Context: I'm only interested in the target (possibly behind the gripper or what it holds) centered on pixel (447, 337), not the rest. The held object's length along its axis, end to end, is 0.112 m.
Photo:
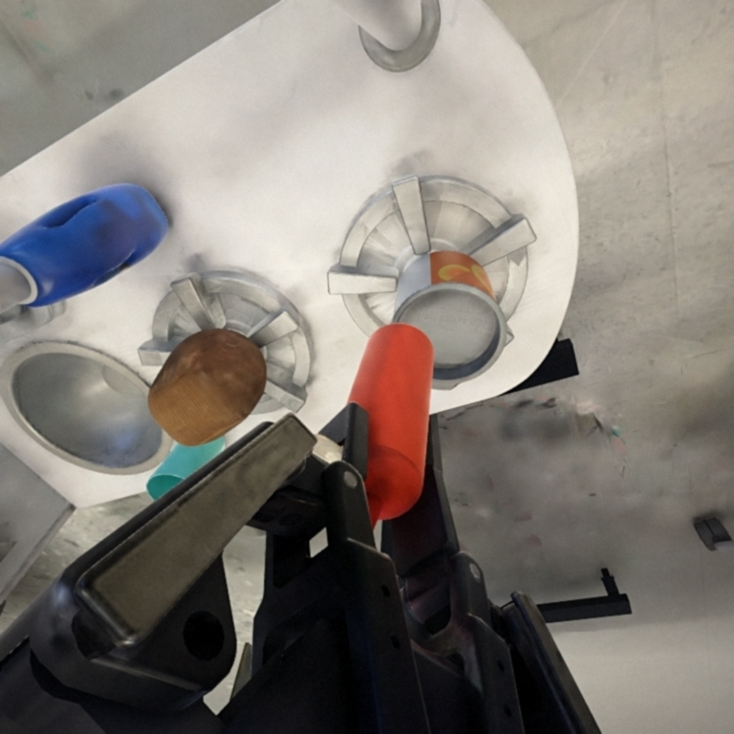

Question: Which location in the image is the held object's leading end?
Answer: (400, 351)
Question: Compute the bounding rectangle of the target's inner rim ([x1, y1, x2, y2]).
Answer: [396, 289, 500, 379]
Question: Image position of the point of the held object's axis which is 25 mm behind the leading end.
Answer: (393, 380)
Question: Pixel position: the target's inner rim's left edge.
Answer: (395, 340)
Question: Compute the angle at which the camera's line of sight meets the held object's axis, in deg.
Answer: 33
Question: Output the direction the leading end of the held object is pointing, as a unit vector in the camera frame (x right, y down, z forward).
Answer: [0.18, -0.56, 0.81]
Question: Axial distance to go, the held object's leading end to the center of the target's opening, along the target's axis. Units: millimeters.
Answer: 31.1 mm
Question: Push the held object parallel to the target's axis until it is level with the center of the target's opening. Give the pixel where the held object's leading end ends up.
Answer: (401, 322)
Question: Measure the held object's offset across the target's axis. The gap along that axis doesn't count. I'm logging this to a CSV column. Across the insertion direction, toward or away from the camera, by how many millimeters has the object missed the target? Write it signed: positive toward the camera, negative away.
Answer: 11.1
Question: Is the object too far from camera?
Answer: No
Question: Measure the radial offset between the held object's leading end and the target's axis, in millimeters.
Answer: 27.5
